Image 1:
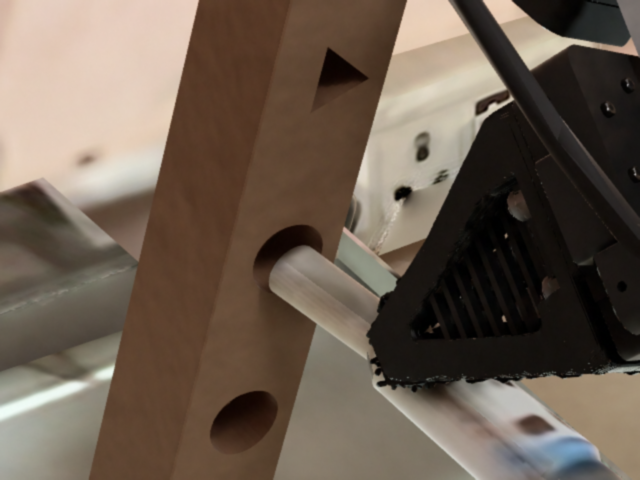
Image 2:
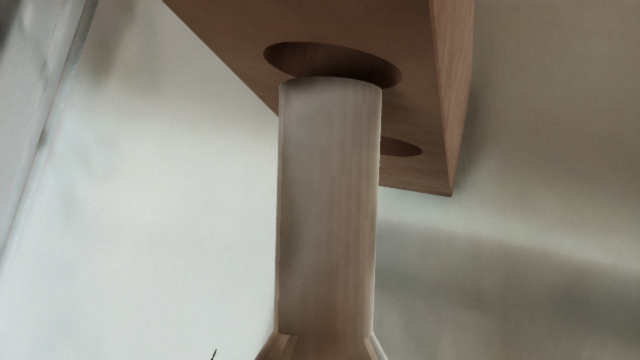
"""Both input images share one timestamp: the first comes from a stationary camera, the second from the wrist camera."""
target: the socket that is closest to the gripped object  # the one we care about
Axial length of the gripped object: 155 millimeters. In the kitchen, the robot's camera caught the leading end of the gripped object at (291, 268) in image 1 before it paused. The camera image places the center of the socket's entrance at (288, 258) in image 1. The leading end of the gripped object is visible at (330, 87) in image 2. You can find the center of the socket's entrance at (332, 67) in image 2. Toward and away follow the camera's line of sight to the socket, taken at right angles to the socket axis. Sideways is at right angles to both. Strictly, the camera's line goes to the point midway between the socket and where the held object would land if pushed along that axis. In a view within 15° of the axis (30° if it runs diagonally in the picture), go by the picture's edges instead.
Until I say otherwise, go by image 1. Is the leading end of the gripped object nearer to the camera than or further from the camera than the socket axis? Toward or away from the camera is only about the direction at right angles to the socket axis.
Further
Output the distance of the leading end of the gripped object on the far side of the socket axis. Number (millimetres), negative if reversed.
1.0
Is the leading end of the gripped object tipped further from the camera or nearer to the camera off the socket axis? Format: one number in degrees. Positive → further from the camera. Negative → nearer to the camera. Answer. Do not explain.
-6.6
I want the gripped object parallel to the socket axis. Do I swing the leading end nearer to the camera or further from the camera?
Further
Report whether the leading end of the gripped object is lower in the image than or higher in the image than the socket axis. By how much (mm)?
1.5 mm lower
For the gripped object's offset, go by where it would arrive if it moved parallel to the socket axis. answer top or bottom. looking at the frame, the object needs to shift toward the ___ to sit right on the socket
top
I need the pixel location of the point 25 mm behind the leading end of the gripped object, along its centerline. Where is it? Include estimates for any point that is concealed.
(349, 316)
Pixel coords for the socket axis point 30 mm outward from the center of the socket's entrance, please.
(348, 313)
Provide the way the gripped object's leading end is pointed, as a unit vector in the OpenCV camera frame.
[-0.64, -0.51, 0.58]
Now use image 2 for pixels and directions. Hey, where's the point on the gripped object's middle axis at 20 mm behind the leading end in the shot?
(322, 208)
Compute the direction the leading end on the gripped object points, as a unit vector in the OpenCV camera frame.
[0.07, -0.99, 0.13]
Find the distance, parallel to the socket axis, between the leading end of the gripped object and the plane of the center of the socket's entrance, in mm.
2.8 mm
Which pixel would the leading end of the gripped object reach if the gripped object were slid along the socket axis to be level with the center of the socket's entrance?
(333, 71)
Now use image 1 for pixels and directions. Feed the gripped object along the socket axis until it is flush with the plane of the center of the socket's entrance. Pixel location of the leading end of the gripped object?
(286, 263)
